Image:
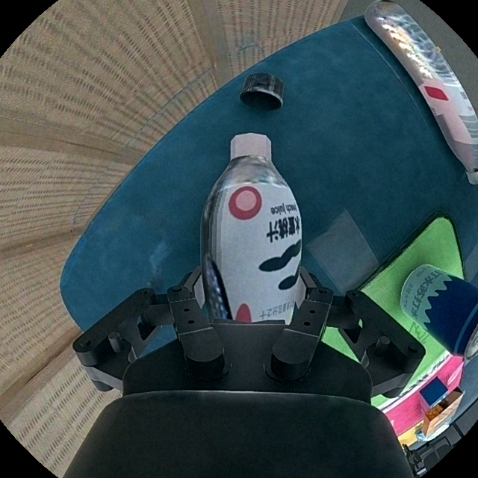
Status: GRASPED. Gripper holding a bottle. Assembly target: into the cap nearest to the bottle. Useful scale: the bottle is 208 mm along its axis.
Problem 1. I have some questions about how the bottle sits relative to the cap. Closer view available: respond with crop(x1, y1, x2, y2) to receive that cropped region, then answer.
crop(110, 20, 400, 310)
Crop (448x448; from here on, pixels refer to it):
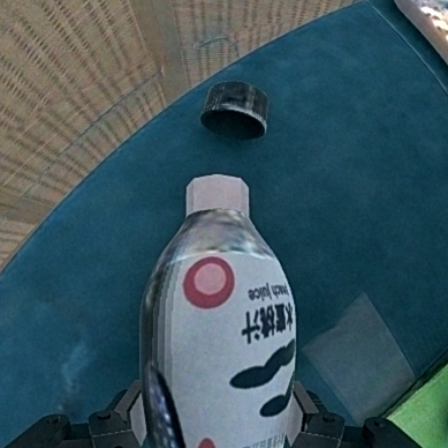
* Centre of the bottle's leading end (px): (217, 186)
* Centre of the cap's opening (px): (232, 125)
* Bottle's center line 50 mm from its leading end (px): (218, 294)
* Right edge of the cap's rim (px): (261, 132)
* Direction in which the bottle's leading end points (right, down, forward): [0.00, -1.00, -0.08]
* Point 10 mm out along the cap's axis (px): (229, 142)
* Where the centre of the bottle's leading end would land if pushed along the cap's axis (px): (232, 118)

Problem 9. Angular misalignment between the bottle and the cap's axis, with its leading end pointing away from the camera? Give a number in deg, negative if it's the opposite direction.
+7

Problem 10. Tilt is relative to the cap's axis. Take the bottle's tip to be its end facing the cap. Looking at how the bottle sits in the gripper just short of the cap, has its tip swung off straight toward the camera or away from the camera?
Its tip has swung 7° away from the camera.

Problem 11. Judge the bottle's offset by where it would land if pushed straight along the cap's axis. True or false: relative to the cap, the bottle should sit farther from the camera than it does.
True

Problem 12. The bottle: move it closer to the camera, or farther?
Farther

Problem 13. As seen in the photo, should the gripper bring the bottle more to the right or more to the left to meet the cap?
It should bring it more to the right.

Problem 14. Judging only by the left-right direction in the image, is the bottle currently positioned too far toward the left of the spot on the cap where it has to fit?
Yes

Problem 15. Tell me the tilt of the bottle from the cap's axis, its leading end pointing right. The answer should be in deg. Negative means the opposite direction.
-12

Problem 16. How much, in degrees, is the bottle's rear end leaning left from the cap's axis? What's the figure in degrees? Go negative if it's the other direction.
-12
